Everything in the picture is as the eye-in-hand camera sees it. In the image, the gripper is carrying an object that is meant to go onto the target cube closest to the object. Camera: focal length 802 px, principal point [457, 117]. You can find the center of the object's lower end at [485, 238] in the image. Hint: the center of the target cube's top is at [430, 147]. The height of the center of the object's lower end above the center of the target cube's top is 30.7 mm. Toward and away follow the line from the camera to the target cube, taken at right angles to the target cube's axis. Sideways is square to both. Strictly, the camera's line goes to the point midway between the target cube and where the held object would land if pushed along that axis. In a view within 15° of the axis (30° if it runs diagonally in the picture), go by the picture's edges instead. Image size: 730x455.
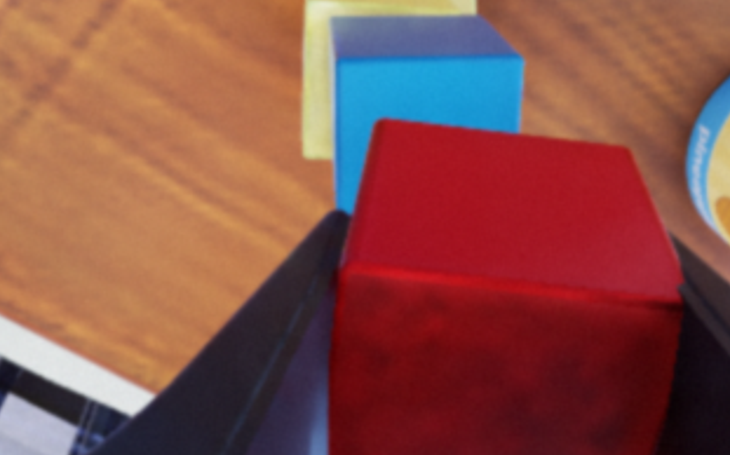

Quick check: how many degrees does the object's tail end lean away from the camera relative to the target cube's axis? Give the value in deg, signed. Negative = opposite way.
0

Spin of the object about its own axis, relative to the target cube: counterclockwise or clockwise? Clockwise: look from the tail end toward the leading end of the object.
Clockwise

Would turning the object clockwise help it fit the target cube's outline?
No.
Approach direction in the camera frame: [-0.19, -0.34, 0.92]
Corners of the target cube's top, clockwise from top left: [333, 58], [525, 54], [515, 225], [338, 237]

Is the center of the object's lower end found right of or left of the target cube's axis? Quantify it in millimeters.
Right, 1.8 mm

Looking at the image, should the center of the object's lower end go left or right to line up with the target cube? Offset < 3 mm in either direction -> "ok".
ok

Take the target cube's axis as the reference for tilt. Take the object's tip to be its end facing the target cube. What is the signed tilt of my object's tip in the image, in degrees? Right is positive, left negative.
12°

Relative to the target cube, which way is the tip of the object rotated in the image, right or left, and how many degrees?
Right, 12 degrees
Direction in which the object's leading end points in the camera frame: [0.00, -0.42, 0.91]

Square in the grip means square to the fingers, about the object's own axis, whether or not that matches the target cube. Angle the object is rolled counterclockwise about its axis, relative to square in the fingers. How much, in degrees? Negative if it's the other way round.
-6

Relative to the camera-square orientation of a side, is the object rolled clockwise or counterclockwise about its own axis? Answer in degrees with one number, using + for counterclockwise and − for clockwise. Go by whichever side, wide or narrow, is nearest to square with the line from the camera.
-12
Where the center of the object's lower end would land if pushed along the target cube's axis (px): [441, 144]
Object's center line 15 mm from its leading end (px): [489, 318]
